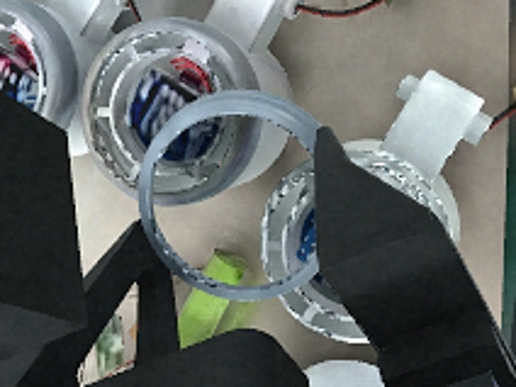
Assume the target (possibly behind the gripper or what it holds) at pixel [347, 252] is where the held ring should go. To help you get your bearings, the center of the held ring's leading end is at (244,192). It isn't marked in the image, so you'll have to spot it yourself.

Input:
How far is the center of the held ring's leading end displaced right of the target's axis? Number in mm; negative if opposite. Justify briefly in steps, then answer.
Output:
Leading end at (244,192), target at (347,252)
Gap along the axis ≈ 8.1 mm
Pushed straight on, it lands at (253,188)
Its miss has a component of 95.0 px left
Scale that way ≈ 3.32 px/mm
Offset = 95.0 / 3.32 = 28.6 mm
So: -28.6
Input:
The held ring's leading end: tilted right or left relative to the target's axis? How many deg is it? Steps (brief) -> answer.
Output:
Leading end at (244,192)
10 mm back along its center line: (237,202)
If it were straight, that would be at (231,197)
The difference has a component of 5.1 px right
At about 3.43 px/mm, that's 5.1 / 3.43 = 1.5 mm
Its rear end leans asin(1.5 / 10) = 9° that way, so its leading end points left
So: 9° left
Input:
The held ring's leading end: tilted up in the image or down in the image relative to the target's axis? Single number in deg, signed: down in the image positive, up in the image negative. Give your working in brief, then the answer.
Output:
Leading end at (244,192)
10 mm back along its center line: (237,202)
If it were straight, that would be at (231,197)
The difference has a component of 4.5 px down in the image
At about 3.63 px/mm, that's 4.5 / 3.63 = 1.2 mm
Its rear end leans asin(1.2 / 10) = 7° that way, so its leading end points up in the image
So: -7
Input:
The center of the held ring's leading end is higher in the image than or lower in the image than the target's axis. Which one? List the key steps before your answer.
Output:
Leading end at (244,192), target at (347,252)
Gap along the axis ≈ 8.1 mm
Pushed straight on, it lands at (253,188)
Its miss has a component of 57.5 px up in the image
Scale that way ≈ 3.4 px/mm
Offset = 57.5 / 3.4 = 16.9 mm
So: higher
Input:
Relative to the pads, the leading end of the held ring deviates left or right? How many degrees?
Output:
1° left
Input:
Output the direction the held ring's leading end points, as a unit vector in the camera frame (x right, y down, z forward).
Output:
[0.19, -0.16, 0.97]
